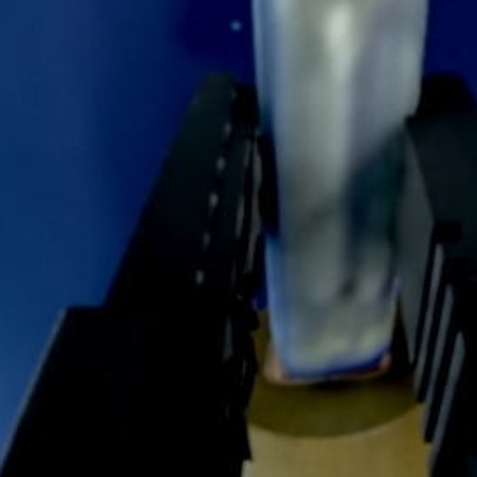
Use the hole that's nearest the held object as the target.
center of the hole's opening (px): x=329, y=353
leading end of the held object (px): x=329, y=356
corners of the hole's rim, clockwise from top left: x=275, y=335, x=383, y=326, x=388, y=372, x=270, y=382
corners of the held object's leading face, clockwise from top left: x=277, y=341, x=369, y=326, x=384, y=372, x=287, y=388
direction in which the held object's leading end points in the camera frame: [-0.01, 0.80, 0.59]
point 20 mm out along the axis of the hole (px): x=309, y=226
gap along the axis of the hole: 1 mm
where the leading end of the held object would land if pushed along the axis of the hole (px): x=331, y=364

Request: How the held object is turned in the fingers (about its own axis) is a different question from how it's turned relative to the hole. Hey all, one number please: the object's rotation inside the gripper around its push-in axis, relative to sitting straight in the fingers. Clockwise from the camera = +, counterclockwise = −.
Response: -10.3°

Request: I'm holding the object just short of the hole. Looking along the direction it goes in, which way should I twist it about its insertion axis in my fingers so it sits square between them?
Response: Clockwise

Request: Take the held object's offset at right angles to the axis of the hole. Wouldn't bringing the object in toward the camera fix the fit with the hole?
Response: No

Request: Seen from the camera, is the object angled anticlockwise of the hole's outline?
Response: Yes

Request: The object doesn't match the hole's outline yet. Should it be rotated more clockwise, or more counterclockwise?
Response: It should be rotated more clockwise.

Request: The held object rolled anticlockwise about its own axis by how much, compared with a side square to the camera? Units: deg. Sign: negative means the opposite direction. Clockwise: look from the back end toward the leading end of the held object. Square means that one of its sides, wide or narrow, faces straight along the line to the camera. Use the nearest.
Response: 12.8

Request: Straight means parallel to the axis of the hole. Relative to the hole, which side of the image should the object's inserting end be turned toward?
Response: Right

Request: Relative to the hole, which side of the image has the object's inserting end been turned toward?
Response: Left

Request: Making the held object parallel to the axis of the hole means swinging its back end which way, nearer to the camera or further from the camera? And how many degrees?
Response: further, 12.6°

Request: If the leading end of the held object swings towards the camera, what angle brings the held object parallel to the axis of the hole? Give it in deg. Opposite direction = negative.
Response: 12.6
